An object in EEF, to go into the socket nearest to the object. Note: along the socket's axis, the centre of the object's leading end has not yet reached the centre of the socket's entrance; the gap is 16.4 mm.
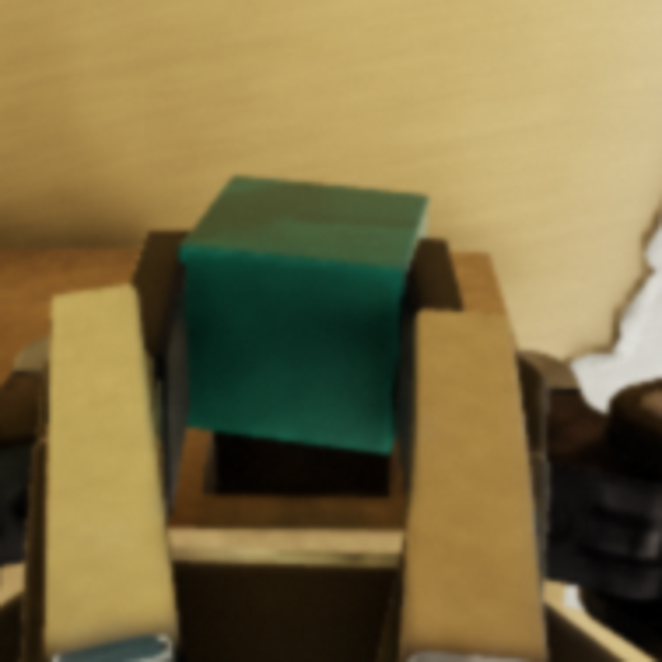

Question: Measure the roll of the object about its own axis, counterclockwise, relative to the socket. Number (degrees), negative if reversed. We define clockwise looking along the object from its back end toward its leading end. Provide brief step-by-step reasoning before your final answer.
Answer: Across its leading end, its midline runs from (207, 381) to (405, 407)
Matched to the socket, that would run from (203, 391) to (405, 397)
So it's rolled about 12° clockwise
=> -12
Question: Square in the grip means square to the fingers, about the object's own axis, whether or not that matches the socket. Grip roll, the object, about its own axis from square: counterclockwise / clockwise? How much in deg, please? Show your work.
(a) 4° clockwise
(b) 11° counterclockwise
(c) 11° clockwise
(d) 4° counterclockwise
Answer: Across its leading end, its midline runs from (207, 381) to (405, 407)
Square in the fingers, that would run from (204, 391) to (405, 397)
So it's rolled about 11° clockwise
=> c
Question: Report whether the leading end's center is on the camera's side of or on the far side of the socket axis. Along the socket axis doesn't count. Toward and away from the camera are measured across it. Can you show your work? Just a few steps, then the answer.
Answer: Leading end at (305, 394), socket at (302, 447)
Gap along the axis ≈ 16.4 mm
Pushed straight in, it lands at (303, 490)
Its miss has a component of 42.8 px towards the camera
Scale that way ≈ 3.39 px/mm
Offset = 42.8 / 3.39 = 12.6 mm
=> Camera's side
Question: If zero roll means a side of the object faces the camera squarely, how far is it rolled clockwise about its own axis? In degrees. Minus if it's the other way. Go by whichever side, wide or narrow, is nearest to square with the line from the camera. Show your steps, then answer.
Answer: Across its leading end, its midline runs from (207, 381) to (405, 407)
Square to the camera, that would run from (204, 391) to (405, 397)
So it's rolled about 11° clockwise
=> 11
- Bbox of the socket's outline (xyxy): [201, 403, 402, 497]
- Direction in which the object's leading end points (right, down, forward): [-0.02, 0.84, 0.53]
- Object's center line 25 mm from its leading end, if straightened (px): (307, 232)
